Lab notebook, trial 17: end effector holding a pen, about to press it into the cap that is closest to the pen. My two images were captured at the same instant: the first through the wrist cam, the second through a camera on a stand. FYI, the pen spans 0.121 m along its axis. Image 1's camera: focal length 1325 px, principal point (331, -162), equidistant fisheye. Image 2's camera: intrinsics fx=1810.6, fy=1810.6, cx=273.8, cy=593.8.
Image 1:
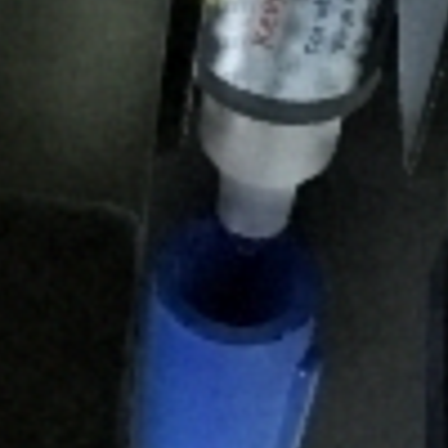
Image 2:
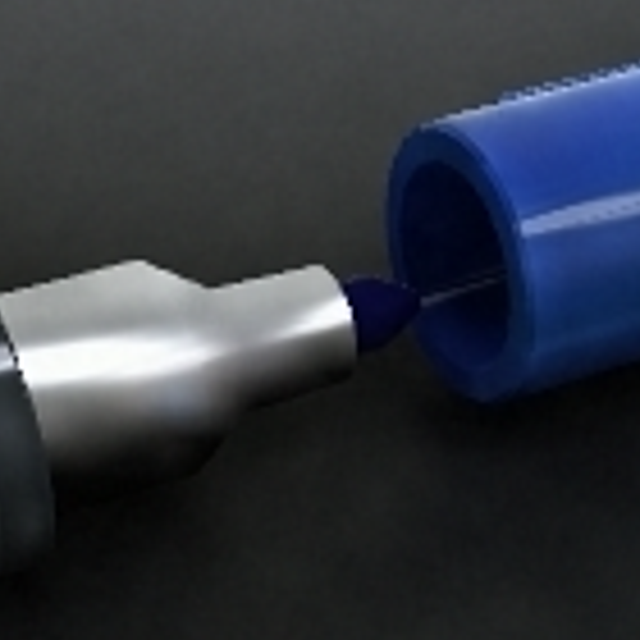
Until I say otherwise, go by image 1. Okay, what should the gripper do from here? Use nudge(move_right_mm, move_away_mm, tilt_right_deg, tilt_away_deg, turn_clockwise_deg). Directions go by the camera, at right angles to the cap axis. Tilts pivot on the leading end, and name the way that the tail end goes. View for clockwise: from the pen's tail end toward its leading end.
nudge(-0.4, -2.0, 0, 0, 0)
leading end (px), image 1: (245, 250)
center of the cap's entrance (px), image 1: (237, 276)
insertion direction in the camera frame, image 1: [-0.15, 0.84, 0.52]
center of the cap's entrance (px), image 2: (452, 267)
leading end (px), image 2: (419, 299)
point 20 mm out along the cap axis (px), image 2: (153, 351)
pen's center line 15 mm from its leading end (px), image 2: (198, 359)
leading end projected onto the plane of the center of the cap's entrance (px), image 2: (447, 291)
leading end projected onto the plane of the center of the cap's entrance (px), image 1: (243, 262)
